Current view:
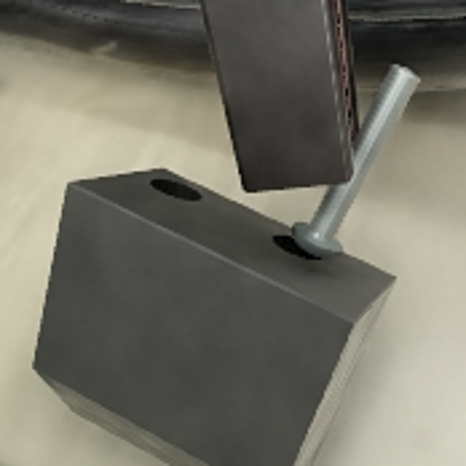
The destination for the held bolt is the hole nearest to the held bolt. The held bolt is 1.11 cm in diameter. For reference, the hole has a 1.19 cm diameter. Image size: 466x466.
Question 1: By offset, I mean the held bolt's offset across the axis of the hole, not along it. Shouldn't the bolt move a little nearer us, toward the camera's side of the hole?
No
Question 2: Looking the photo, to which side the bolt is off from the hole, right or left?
Right
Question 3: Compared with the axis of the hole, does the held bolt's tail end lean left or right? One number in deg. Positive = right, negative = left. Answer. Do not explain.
7
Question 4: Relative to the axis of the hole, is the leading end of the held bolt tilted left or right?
left
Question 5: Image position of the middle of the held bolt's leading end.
(311, 250)
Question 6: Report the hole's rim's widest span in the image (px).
55 px
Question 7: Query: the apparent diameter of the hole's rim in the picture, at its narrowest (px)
17 px
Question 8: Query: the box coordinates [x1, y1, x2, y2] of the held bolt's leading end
[289, 237, 333, 264]
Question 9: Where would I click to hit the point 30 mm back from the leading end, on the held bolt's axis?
(385, 111)
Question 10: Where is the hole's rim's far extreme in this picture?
(301, 239)
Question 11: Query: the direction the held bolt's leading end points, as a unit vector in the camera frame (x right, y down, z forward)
[-0.45, 0.78, 0.43]
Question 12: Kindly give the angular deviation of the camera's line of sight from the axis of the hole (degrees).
73°
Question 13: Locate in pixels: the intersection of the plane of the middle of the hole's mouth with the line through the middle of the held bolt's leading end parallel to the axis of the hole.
(306, 264)
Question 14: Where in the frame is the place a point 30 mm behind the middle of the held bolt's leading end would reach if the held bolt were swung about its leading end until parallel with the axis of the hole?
(367, 102)
